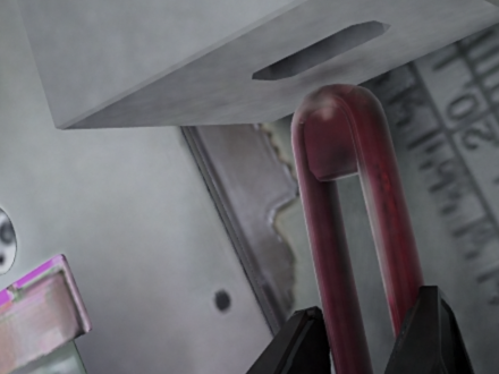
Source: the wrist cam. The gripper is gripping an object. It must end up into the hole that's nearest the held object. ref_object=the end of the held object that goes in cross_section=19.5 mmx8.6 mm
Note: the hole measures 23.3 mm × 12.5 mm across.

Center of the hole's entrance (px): [319, 52]
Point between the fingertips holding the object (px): [376, 298]
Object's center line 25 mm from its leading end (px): [355, 221]
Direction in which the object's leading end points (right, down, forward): [-0.19, -0.98, 0.07]
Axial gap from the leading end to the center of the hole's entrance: 2.5 mm
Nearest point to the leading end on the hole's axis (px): [324, 67]
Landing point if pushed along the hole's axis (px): [325, 74]
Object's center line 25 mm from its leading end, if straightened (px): [372, 216]
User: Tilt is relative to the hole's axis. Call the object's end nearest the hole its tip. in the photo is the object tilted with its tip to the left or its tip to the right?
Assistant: right
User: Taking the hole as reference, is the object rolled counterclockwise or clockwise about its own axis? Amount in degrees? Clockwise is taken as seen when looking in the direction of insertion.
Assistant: 8° counterclockwise
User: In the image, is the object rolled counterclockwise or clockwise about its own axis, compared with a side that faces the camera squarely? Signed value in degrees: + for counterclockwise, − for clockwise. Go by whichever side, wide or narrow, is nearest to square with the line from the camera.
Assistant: +35
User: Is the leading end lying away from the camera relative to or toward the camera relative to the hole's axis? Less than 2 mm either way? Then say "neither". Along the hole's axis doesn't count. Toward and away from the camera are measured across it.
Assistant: Away
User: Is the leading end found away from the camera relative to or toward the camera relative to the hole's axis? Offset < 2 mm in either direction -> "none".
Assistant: Away
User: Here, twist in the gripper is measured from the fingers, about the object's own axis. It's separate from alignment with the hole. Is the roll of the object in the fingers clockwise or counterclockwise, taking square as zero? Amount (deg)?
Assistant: 6° counterclockwise
